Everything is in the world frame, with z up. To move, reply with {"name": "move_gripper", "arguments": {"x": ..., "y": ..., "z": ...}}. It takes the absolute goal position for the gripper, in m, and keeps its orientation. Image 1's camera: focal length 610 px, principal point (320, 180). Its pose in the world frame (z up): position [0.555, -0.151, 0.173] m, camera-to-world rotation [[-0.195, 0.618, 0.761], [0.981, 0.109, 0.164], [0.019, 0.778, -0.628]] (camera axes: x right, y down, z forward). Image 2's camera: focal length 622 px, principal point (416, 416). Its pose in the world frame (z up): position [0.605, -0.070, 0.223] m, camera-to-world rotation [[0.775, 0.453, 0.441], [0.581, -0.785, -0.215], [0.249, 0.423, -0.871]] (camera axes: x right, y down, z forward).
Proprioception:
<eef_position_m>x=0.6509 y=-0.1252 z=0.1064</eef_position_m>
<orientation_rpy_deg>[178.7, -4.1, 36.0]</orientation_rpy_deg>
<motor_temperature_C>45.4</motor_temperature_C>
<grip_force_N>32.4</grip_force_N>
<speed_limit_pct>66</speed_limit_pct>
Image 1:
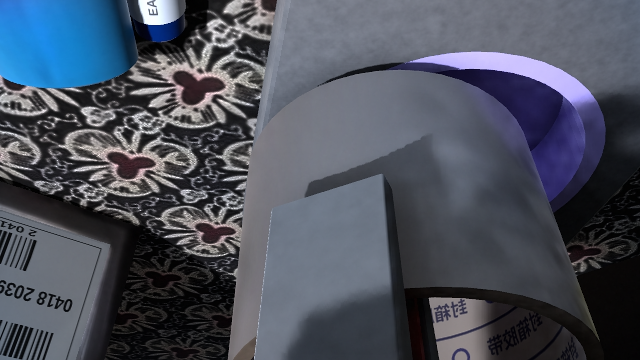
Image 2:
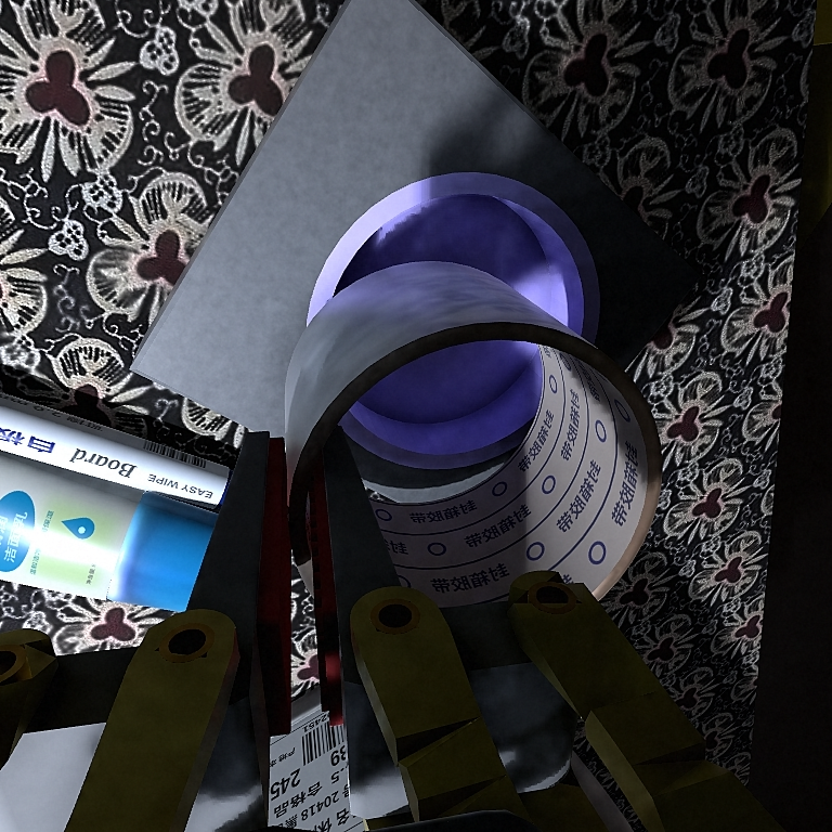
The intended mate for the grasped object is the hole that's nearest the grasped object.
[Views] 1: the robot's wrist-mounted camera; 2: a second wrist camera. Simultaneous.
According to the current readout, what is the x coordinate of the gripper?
0.6509

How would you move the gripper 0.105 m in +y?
{"name": "move_gripper", "arguments": {"x": 0.6509, "y": -0.0202, "z": 0.1064}}

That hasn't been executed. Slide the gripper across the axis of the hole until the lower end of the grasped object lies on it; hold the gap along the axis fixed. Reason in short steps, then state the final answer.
Now at x=0.6509 y=-0.1252 z=0.1064
Move by x=0.0021 y=0.0199 z=0.0000
x: 0.6509 + 0.0021 = 0.6530
y: -0.1252 + 0.0199 = -0.1053
z: 0.1064 + 0.0000 = 0.1064
Answer: {"name": "move_gripper", "arguments": {"x": 0.6530, "y": -0.1053, "z": 0.1064}}
